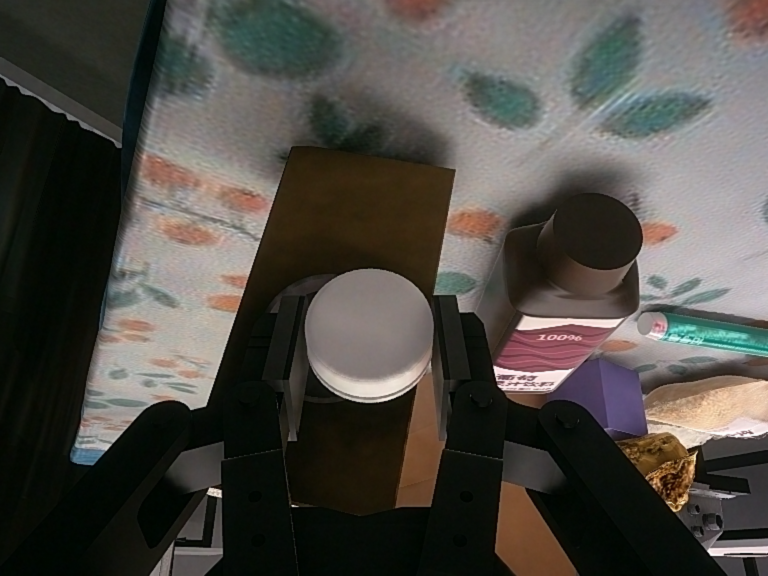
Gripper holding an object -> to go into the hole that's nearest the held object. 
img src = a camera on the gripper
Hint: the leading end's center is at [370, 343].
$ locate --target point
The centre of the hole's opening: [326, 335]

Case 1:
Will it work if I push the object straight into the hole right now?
No. Tilt the object's tail end 5° closer to the camera, pivoting on its leading end. Shift the object 12.8 mm left and 7.1 mm farther from the camera. Then guide it straight in.
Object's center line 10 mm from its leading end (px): [369, 328]
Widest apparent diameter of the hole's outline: 128 px
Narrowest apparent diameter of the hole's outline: 118 px
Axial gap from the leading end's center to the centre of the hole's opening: 7.0 mm
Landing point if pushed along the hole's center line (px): [370, 350]
